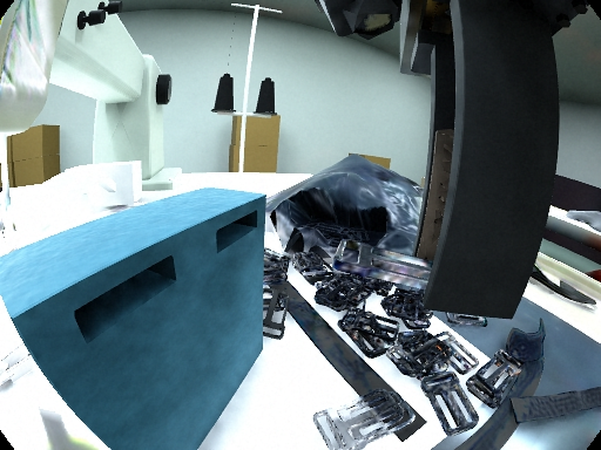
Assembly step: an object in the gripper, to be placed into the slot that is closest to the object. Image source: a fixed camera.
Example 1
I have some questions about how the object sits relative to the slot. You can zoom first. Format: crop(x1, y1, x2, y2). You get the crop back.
crop(160, 30, 520, 390)
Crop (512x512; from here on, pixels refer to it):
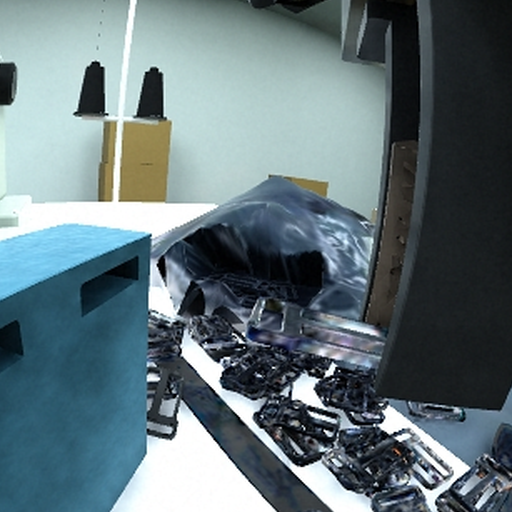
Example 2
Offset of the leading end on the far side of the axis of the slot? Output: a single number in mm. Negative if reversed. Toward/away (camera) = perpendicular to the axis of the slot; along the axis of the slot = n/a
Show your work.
Leading end at [252, 313], slot at [113, 282]
Gap along the axis ≈ 32.1 mm
Pushed straight in, it lands at [111, 286]
Its miss has a component of 1.2 px towards the camera
Scale that way ≈ 2.04 px/mm
Offset = 1.2 / 2.04 = 0.6 mm
Answer: -0.6
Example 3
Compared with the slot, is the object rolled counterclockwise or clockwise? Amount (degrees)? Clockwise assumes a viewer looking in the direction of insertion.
clockwise, 4 degrees
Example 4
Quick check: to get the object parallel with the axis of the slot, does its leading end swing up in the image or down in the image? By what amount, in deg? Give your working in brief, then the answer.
Leading end at [252, 313]
20 mm back along its center line: [346, 336]
If it were straight, that would be at [348, 330]
The difference has a component of 6.6 px down in the image
At about 4.99 px/mm, that's 6.6 / 4.99 = 1.3 mm
Its back end leans asin(1.3 / 20) = 4° that way, so its leading end points up in the image
Answer: down, 4 degrees
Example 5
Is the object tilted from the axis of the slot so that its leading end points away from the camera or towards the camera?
towards
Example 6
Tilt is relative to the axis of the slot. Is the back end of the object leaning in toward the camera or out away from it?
away
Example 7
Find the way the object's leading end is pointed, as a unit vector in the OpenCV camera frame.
[-0.95, -0.23, 0.22]
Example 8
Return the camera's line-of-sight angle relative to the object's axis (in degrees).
87 degrees
